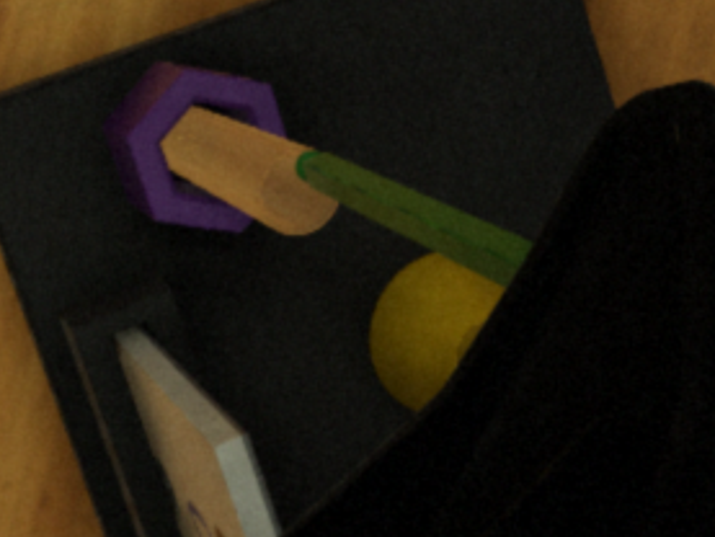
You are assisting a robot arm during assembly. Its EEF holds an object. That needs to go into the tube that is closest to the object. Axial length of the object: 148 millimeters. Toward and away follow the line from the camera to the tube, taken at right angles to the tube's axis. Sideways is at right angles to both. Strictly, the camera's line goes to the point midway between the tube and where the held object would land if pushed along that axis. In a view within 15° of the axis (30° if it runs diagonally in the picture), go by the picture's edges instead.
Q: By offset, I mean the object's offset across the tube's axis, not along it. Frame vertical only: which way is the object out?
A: Toward the top
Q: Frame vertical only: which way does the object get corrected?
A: Toward the bottom
